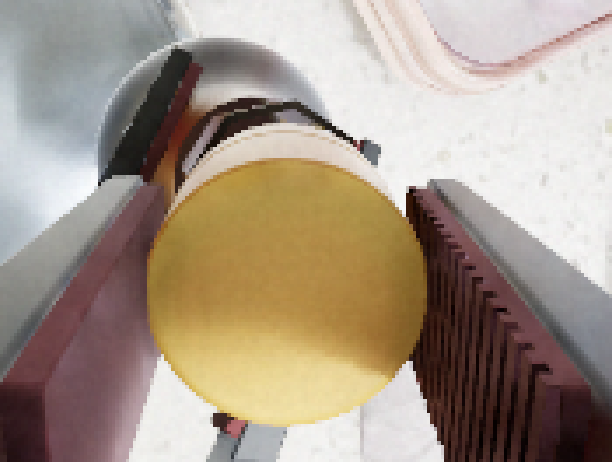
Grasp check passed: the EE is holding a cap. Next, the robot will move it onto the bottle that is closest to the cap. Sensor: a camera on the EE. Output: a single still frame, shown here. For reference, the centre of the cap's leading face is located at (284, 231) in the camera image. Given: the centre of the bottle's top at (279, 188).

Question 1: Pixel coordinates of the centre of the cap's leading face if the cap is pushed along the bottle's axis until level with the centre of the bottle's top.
(279, 228)
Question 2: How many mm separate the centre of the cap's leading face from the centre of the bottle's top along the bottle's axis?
Can't tell exactly from nearly end-on: probably 2 to 17 mm. A side view would help.
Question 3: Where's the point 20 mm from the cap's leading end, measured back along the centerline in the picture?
(285, 270)
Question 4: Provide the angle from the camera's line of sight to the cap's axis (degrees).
15 degrees
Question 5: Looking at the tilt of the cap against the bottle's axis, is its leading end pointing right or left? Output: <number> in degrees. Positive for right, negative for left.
+8
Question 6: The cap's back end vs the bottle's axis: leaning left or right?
Left
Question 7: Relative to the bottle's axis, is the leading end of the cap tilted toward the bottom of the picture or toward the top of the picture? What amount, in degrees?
Up, 8 degrees
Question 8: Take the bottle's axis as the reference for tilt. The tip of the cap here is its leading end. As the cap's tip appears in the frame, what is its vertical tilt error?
Tip tilted up
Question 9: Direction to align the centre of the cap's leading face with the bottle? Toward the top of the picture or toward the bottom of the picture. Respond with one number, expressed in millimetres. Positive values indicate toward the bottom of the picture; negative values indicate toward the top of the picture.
-6.1
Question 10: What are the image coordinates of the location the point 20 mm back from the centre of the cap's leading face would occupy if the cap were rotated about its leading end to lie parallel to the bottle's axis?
(306, 249)
